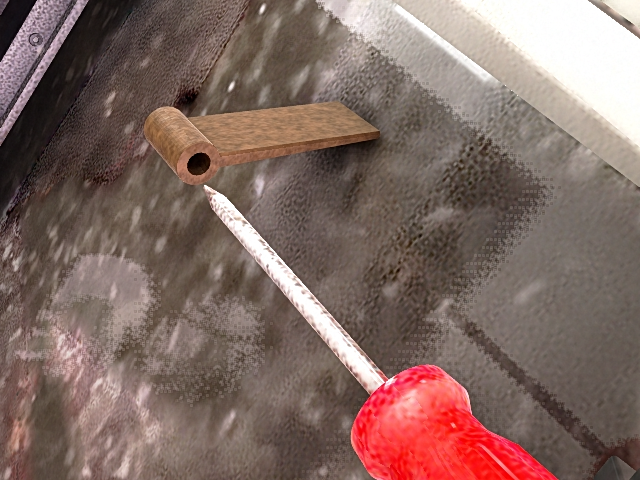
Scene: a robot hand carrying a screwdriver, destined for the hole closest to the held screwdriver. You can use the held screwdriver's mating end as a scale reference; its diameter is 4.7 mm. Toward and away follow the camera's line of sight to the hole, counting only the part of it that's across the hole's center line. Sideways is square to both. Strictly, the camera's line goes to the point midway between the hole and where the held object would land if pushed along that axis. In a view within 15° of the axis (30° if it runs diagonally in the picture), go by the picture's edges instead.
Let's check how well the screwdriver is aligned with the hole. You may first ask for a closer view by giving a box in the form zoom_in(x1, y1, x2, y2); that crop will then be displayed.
zoom_in(130, 90, 280, 240)
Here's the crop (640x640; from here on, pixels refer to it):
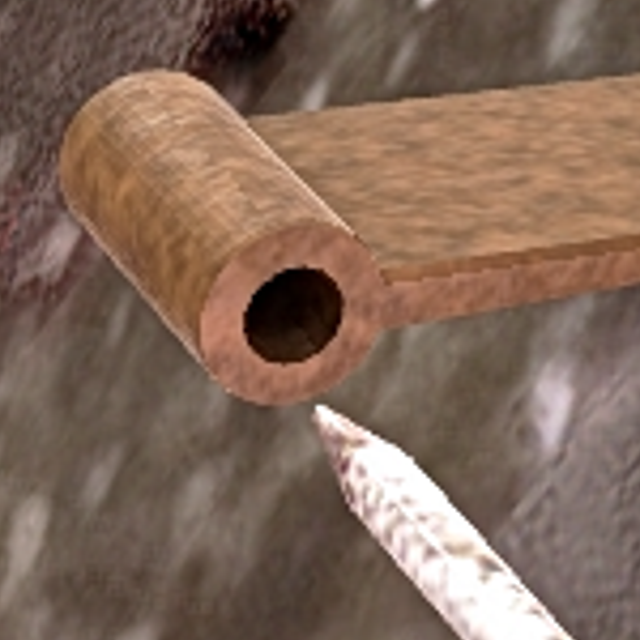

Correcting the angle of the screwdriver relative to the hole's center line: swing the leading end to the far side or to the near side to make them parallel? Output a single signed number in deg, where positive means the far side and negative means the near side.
1

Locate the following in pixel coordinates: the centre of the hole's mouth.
[293, 316]

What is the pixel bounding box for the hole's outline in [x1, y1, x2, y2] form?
[243, 267, 343, 364]

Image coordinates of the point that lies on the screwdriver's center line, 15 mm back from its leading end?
[420, 530]

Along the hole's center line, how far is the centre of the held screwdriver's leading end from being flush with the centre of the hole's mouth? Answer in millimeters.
12.3 mm

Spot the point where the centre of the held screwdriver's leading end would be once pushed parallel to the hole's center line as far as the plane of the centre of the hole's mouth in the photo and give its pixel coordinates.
[247, 331]

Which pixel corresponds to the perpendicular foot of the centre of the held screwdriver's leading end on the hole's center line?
[369, 398]
